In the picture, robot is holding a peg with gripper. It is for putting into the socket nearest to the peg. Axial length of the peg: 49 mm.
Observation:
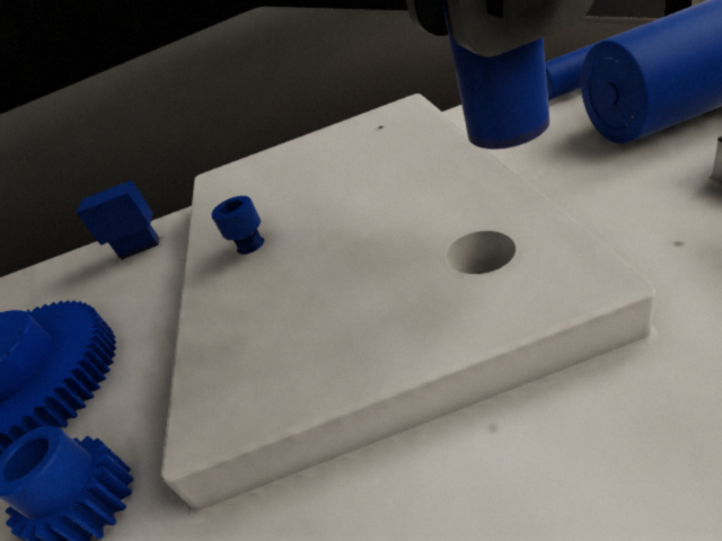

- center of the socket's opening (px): (479, 251)
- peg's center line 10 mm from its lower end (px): (501, 83)
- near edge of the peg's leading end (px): (512, 148)
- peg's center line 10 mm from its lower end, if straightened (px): (503, 83)
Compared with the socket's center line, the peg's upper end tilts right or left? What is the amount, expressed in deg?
left, 2 degrees
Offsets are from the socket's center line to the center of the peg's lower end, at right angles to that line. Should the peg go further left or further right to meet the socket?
left
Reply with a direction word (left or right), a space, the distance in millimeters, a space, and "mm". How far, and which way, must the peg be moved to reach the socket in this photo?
left 10 mm
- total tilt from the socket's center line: 2 degrees
